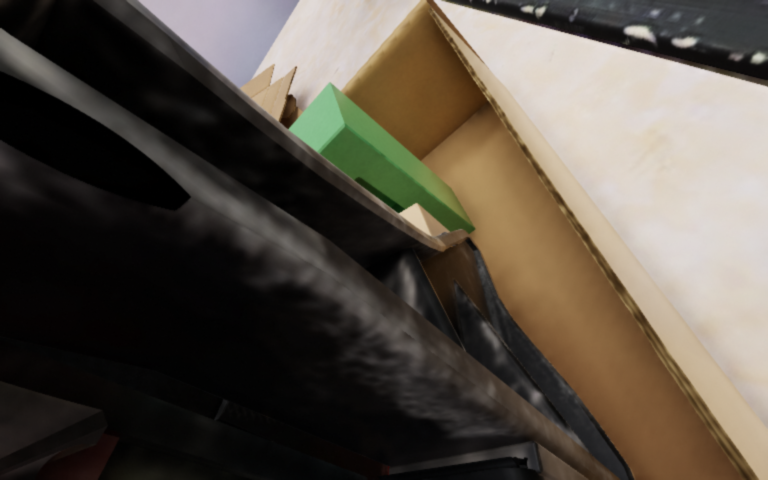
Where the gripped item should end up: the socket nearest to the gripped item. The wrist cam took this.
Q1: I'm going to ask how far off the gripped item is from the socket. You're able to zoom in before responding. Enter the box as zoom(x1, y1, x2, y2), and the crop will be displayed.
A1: zoom(280, 60, 580, 360)
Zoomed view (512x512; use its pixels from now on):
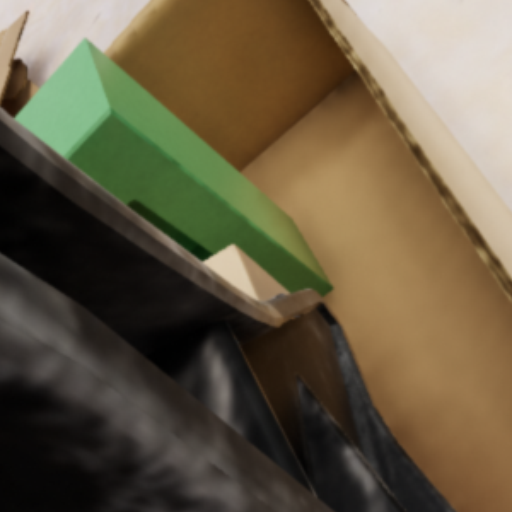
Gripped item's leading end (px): (205, 305)
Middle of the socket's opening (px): (135, 287)
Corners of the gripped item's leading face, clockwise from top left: (106, 318), (233, 241), (293, 294), (183, 355)
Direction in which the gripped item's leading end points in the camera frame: [-0.28, -0.83, 0.49]
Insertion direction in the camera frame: [-0.25, -0.71, 0.66]
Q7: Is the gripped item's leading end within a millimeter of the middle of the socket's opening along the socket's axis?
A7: No
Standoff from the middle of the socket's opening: 16.0 mm
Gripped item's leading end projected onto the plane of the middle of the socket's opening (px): (185, 256)
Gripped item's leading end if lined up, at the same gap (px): (150, 338)
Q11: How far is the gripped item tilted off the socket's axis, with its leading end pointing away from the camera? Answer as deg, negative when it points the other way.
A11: -13
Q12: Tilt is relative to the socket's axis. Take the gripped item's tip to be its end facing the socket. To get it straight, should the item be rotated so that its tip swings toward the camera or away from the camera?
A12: Away from the camera
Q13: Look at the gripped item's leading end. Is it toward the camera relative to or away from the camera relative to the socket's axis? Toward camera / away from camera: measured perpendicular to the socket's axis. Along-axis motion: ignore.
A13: Toward
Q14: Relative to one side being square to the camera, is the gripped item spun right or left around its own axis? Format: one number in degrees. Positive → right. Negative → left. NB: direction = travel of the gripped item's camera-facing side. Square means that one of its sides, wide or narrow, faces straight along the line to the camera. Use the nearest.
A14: -20
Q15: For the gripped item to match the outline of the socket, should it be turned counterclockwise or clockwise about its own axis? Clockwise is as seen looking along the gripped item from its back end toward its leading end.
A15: Counterclockwise
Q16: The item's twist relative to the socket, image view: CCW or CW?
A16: CW
